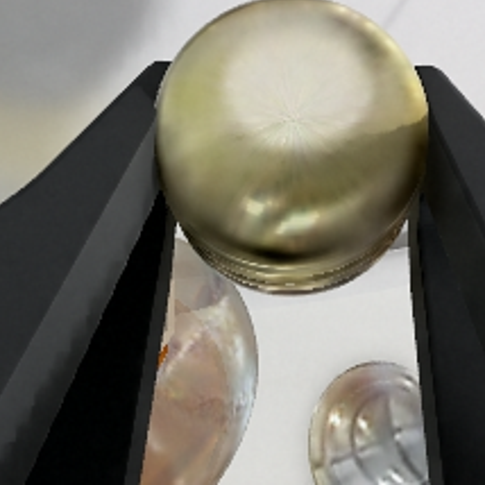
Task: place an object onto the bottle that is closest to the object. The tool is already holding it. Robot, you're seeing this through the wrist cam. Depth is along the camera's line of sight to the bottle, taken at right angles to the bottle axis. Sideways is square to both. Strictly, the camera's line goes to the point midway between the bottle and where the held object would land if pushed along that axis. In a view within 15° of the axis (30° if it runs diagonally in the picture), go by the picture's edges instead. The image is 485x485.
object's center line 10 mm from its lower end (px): (295, 144)

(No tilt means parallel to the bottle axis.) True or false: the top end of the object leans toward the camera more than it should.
True

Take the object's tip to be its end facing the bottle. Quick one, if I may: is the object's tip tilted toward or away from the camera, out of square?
Away
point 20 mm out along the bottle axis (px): (133, 272)

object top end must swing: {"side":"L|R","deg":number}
{"side":"R","deg":9}

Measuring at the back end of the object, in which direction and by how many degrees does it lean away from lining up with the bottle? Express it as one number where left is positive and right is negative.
+9°
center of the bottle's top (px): (115, 308)
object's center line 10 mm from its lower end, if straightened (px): (320, 129)
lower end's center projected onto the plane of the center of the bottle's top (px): (159, 356)

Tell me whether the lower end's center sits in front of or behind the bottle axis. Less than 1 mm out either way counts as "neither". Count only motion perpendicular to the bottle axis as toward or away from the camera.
in front
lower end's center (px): (293, 166)
